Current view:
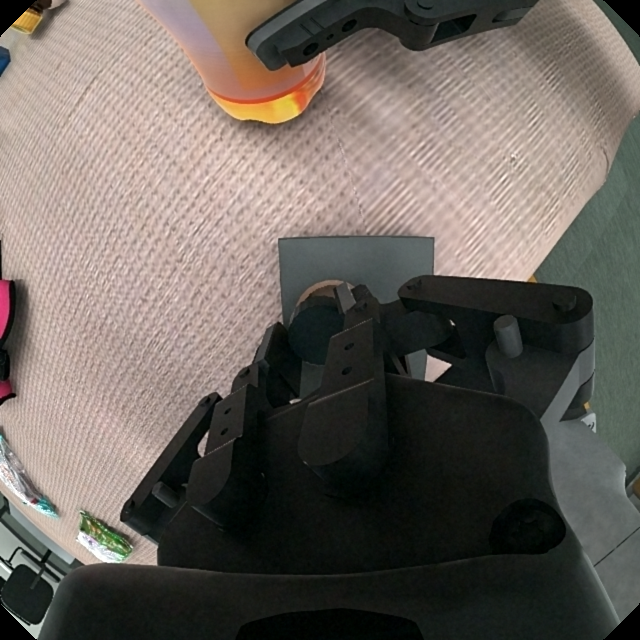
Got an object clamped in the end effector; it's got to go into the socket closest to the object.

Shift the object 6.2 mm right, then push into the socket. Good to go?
No. Tilt the object's back end 5° toward the camera, pivoting on its leading end. Then make that move, and guide it straight in.
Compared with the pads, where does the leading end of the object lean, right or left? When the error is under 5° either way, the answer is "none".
none
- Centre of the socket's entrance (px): (332, 318)
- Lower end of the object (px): (321, 325)
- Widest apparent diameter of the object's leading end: 63 px
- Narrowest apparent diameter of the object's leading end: 58 px
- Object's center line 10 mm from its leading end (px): (321, 333)
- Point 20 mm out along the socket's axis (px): (334, 329)
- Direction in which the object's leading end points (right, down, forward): [0.00, -0.36, 0.93]
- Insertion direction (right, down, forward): [-0.01, -0.29, 0.96]
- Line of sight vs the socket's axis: 17°
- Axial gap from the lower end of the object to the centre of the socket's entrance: 12.0 mm
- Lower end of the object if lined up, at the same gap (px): (333, 324)
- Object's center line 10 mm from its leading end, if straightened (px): (321, 332)
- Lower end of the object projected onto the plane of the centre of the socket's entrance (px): (320, 318)
